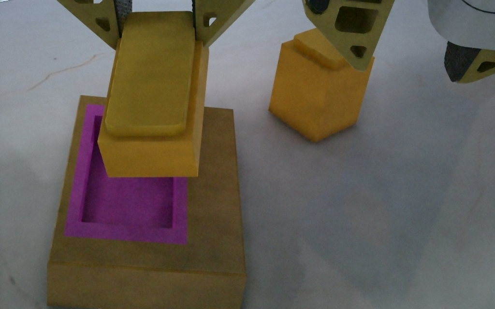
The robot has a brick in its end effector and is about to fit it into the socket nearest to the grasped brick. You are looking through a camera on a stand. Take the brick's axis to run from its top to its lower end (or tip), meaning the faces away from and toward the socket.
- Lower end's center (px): (161, 110)
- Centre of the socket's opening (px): (132, 167)
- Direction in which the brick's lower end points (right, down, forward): [0.05, 0.64, 0.77]
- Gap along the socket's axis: 26.3 mm
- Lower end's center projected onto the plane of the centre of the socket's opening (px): (156, 165)
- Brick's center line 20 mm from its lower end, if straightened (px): (166, 65)

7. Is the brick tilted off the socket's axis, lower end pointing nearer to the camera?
No

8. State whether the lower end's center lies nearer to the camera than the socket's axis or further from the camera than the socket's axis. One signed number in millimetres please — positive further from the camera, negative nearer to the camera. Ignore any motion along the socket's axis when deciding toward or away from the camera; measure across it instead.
2.8

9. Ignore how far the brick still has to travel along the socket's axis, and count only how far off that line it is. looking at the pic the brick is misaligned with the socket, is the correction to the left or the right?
to the left

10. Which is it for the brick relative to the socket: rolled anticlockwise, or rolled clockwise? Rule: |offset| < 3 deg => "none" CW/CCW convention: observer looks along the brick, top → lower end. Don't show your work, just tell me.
Clockwise

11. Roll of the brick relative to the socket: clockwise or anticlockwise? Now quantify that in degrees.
Clockwise, 5 deg

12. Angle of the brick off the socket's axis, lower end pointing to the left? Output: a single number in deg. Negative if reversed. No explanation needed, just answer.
-12

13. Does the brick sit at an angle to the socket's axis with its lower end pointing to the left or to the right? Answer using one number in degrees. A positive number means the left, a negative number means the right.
-12
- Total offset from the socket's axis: 9.6 mm
